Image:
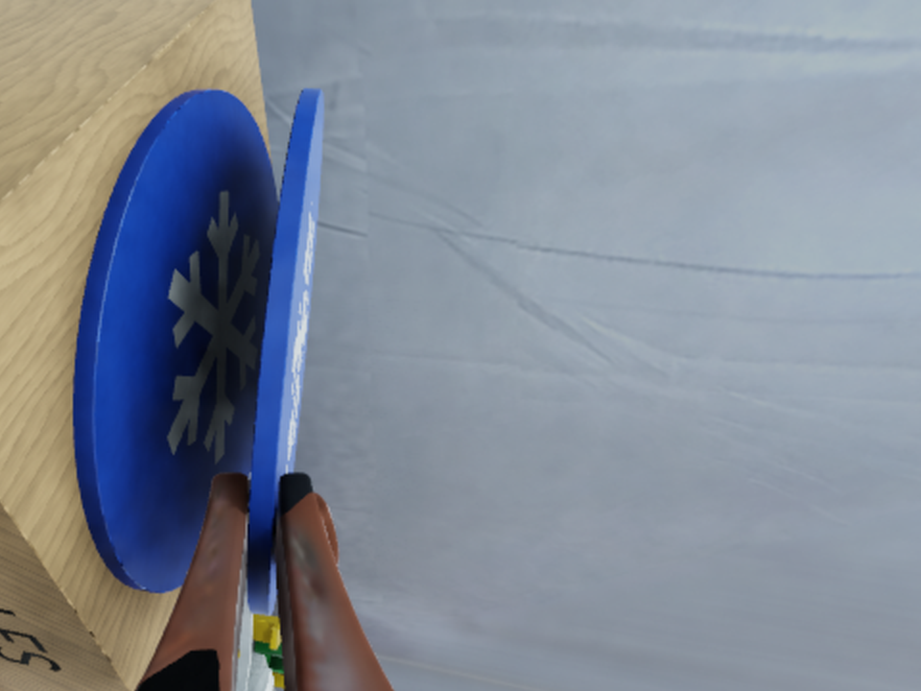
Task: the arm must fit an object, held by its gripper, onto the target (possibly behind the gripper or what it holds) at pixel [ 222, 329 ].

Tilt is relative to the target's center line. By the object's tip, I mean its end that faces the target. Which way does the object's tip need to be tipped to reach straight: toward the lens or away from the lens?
Away from the lens, by 10°.
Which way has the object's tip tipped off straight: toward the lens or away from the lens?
Toward the lens, by 10°.
